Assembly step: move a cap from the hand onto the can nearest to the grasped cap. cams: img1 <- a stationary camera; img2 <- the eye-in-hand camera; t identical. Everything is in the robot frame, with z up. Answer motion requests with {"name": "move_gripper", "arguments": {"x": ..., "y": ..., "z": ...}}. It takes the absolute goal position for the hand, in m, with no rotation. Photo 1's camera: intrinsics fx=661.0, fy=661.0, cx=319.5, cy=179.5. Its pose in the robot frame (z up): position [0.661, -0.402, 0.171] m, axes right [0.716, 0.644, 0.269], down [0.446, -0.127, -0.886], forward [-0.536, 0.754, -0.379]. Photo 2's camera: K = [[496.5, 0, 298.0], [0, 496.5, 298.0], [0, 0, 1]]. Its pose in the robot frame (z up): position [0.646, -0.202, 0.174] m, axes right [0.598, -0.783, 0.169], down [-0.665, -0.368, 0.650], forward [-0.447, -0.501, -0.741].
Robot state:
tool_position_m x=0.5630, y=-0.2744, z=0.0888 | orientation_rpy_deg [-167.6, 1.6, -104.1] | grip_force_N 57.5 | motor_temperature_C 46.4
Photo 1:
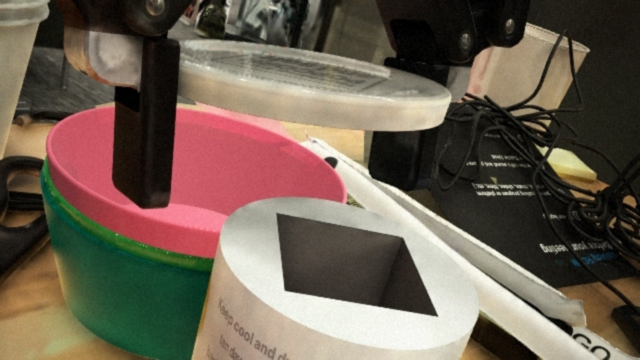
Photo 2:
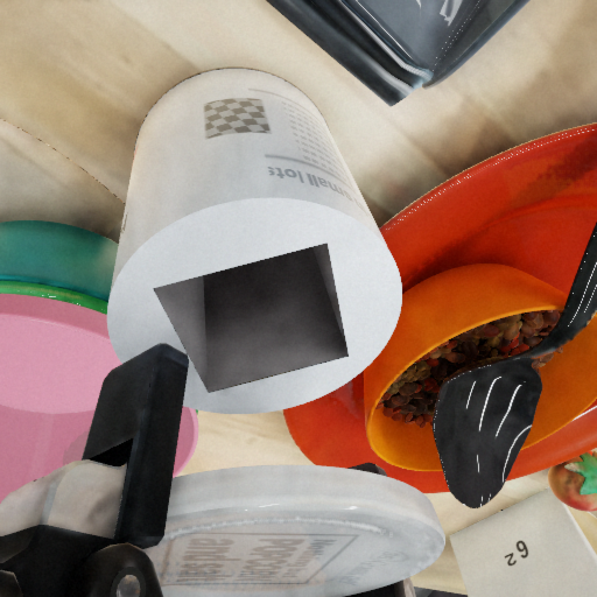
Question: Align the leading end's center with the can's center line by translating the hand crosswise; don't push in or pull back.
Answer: {"name": "move_gripper", "arguments": {"x": 0.5876, "y": -0.2619, "z": 0.0888}}

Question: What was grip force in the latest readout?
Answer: 57.5 N
